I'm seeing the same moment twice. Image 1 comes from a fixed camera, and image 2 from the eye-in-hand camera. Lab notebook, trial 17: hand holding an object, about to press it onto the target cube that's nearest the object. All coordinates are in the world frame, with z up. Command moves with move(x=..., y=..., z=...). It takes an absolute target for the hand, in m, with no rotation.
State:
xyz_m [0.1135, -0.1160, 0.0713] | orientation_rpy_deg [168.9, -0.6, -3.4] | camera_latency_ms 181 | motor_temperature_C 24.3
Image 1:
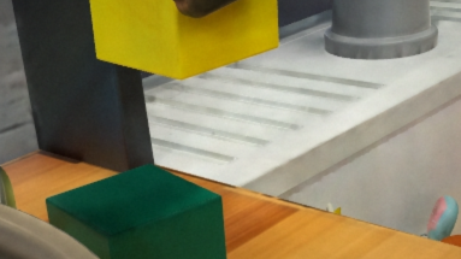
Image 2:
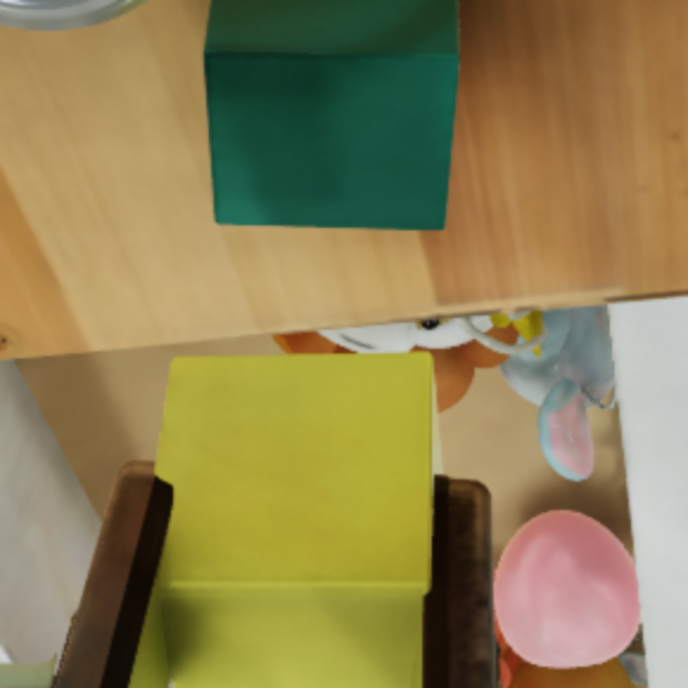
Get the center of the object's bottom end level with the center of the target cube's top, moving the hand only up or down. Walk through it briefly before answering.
Now at [0.1135, -0.1160, 0.0713]
Move by [0.0000, 0.0000, -0.0286]
x: 0.1135 + 0.0000 = 0.1135
y: -0.1160 + 0.0000 = -0.1160
z: 0.0713 - 0.0286 = 0.0427
So: move(x=0.1135, y=-0.1160, z=0.0427)
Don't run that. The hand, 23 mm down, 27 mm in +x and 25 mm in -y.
move(x=0.1405, y=-0.1410, z=0.0483)
